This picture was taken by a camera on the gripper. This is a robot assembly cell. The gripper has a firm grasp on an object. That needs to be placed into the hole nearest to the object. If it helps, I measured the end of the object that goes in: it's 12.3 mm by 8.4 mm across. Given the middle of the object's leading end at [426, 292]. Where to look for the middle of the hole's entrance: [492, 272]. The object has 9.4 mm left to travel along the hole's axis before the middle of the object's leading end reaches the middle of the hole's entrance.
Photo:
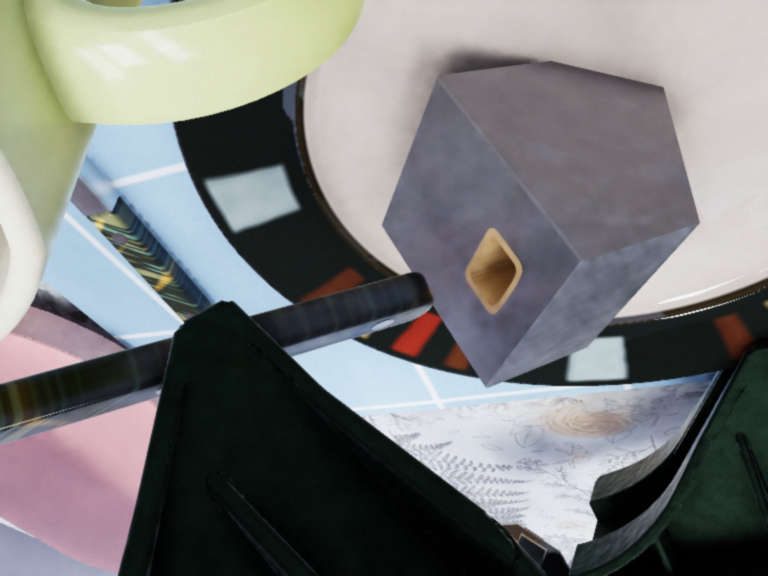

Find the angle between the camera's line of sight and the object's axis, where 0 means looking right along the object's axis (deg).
62°

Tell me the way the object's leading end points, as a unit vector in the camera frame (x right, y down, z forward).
[0.88, -0.24, 0.41]

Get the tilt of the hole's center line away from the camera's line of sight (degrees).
53°

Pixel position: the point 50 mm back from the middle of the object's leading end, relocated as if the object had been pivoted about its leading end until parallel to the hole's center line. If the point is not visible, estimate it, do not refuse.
[214, 358]

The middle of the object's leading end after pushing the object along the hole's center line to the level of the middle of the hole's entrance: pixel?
[459, 282]

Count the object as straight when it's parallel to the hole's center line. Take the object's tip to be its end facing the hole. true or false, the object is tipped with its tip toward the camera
true

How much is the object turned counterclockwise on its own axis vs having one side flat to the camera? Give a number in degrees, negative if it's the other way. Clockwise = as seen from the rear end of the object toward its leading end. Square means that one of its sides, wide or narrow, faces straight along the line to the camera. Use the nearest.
16

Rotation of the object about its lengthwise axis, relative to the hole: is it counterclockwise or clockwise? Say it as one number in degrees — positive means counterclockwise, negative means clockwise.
-13

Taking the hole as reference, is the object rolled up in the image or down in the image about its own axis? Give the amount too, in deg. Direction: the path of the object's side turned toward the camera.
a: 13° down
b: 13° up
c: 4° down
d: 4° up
a

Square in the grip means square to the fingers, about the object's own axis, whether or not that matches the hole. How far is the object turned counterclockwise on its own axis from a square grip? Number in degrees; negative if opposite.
-13

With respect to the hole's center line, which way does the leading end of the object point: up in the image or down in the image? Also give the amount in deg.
down, 1°

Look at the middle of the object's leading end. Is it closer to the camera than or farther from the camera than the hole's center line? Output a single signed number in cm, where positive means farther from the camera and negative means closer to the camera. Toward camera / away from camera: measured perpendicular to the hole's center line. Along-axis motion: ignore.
1.3
